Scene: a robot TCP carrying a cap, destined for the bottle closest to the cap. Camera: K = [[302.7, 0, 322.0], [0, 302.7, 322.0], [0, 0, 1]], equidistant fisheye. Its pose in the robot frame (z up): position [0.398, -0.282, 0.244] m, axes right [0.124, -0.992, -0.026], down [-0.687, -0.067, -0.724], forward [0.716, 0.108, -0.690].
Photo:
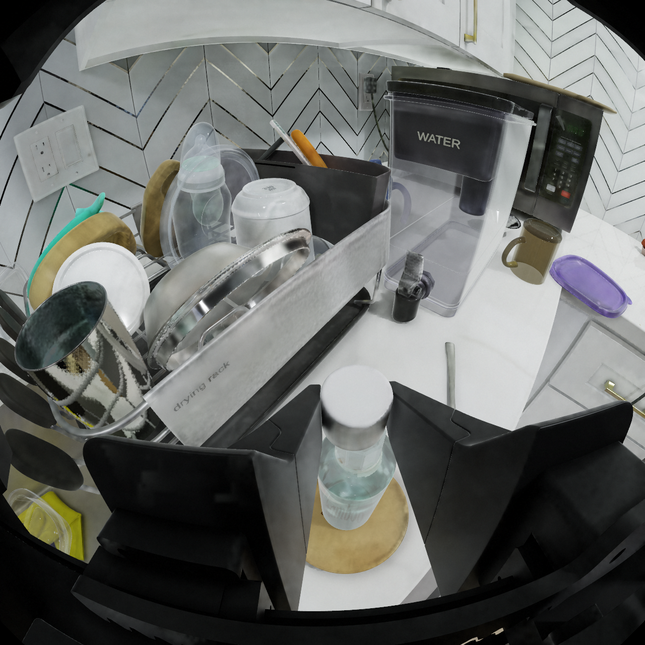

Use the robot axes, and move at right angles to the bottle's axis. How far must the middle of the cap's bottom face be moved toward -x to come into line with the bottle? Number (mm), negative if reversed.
2.7

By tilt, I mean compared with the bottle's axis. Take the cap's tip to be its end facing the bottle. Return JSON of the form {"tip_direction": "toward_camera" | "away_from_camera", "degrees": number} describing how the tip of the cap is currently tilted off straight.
{"tip_direction": "away_from_camera", "degrees": 3}

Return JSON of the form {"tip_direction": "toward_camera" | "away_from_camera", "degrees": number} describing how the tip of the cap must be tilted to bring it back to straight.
{"tip_direction": "toward_camera", "degrees": 3}

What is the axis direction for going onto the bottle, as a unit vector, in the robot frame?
[0.00, 0.00, -1.00]

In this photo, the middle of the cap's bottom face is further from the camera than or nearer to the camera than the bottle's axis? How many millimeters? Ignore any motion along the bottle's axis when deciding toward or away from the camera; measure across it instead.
further, 2.4 mm

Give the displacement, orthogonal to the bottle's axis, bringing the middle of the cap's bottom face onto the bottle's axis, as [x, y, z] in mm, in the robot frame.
[-2.7, -3.6, 0.0]

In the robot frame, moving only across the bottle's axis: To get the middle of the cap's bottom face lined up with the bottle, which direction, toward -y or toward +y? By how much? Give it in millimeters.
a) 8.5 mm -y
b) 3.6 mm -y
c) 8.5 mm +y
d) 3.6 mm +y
b

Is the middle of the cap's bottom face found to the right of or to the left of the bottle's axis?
left

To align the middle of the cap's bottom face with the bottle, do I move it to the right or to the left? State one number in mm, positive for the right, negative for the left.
3.8

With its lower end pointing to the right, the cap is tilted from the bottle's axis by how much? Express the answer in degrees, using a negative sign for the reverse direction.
0

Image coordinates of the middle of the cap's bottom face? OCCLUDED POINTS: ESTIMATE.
[353, 421]

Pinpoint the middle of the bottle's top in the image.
[362, 433]

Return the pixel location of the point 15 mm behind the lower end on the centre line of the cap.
[355, 402]

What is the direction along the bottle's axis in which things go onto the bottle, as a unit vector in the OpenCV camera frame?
[0.03, 0.72, 0.69]

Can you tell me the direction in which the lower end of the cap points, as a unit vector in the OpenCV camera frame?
[0.04, 0.69, 0.73]

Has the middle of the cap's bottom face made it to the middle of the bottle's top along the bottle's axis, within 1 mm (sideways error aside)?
no

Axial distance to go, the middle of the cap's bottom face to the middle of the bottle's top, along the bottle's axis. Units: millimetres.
3.5 mm

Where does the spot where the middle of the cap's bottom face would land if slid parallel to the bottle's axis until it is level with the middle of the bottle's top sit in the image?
[353, 426]
